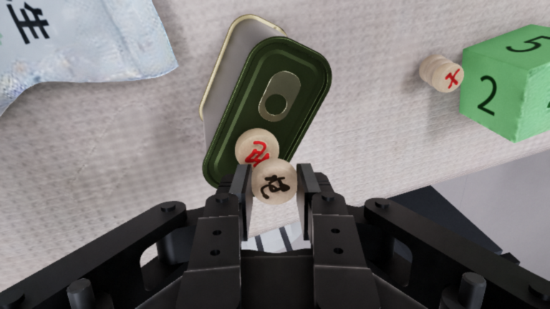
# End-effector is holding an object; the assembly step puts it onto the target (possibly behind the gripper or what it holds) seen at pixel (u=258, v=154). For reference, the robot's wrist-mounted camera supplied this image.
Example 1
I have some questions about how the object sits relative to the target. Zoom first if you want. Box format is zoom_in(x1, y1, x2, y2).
zoom_in(220, 110, 320, 210)
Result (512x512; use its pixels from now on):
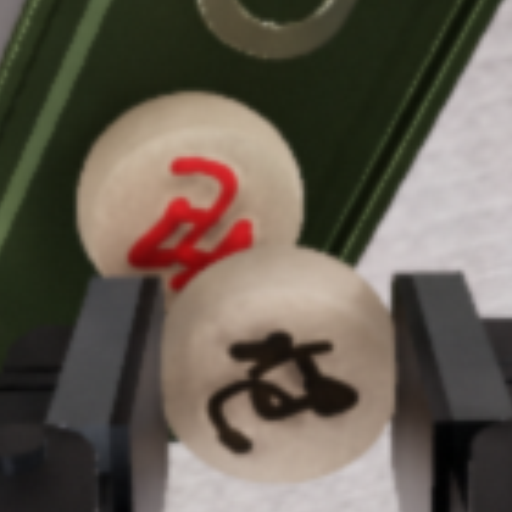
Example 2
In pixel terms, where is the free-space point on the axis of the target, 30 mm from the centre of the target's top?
(259, 390)
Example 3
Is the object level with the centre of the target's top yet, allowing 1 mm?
no
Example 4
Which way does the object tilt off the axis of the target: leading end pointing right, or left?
right
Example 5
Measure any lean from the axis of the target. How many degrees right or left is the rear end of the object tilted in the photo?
11° left.
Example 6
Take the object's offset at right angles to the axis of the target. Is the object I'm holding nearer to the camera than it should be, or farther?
It's farther than it should be.
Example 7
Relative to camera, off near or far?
Far
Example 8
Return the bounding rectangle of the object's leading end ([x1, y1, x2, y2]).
[164, 239, 392, 431]
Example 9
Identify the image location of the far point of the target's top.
(232, 310)
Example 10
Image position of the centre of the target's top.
(199, 227)
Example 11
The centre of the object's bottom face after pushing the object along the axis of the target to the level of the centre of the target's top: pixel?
(251, 273)
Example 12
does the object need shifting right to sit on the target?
no
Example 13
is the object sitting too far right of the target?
yes
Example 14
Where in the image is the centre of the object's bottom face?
(277, 338)
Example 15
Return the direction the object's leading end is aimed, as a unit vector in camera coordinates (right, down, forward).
[-0.02, -0.49, 0.87]
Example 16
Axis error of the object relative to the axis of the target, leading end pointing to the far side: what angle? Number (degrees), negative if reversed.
+5
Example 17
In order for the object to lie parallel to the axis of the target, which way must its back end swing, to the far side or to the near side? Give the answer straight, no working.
far side
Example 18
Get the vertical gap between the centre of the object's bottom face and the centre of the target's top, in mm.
12.9 mm
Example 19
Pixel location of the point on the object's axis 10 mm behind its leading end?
(279, 394)
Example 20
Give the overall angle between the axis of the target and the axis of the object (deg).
12 degrees
